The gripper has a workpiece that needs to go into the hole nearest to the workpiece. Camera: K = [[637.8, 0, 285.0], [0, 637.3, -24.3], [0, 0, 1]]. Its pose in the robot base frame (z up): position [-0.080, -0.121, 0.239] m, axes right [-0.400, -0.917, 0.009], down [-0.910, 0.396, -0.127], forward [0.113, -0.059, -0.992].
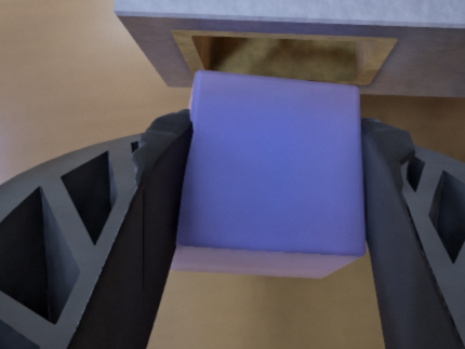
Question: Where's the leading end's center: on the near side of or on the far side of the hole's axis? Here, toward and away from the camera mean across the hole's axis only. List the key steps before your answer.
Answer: Leading end at (266, 104), hole at (282, 61)
Gap along the axis ≈ 7.3 mm
Pushed straight in, it lands at (268, 67)
Its miss has a component of 6.9 px to the far side
Scale that way ≈ 1.26 px/mm
Offset = 6.9 / 1.26 = 5.5 mm
=> far side

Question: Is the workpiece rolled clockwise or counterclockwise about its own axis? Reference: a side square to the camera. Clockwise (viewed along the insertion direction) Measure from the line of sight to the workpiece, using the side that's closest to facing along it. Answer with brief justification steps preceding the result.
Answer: Across its leading end, its midline runs from (190, 97) to (340, 111)
Square to the camera, that would run from (190, 101) to (342, 107)
So it's rolled about 9° clockwise
=> clockwise

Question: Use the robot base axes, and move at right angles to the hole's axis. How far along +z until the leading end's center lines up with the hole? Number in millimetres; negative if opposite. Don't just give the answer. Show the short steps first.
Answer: Move right ≈ 2.8 mm, along [-0.43, -0.90, -0.01]
Move to the far side ≈ -5.5 mm, along [-0.23, 0.12, -0.97]
z: 2.8 × -0.01 + -5.5 × -0.97 = 5.3 mm
=> 5.3

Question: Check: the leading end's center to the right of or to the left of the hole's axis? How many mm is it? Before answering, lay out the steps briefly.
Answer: Leading end at (266, 104), hole at (282, 61)
Gap along the axis ≈ 7.3 mm
Pushed straight in, it lands at (268, 67)
Its miss has a component of 14.5 px left
Scale that way ≈ 5.13 px/mm
Offset = 14.5 / 5.13 = 2.8 mm
=> 2.8 mm left

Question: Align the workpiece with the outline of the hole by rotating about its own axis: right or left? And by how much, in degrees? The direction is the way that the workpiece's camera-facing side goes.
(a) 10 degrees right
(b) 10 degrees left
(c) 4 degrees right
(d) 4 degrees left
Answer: b

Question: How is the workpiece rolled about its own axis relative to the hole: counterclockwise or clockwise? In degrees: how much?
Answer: 10 degrees clockwise

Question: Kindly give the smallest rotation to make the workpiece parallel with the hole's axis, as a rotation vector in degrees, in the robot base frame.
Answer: [-5, -9, 0]

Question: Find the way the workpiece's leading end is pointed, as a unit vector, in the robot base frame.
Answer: [0.82, -0.39, -0.43]

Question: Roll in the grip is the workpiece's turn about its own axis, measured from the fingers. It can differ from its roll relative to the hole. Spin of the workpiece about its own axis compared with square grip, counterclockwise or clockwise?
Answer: clockwise

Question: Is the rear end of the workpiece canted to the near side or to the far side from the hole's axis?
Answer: near side

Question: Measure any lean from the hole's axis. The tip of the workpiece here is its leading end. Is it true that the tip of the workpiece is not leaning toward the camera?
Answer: Yes

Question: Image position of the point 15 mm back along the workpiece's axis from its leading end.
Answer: (263, 182)

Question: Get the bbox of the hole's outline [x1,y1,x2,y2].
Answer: [190, 35, 377, 81]

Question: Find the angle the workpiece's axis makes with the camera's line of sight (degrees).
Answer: 69

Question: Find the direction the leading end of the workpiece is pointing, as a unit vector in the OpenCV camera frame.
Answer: [0.02, -0.84, 0.54]

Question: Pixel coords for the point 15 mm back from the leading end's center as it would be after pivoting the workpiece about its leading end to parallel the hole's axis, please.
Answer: (262, 185)
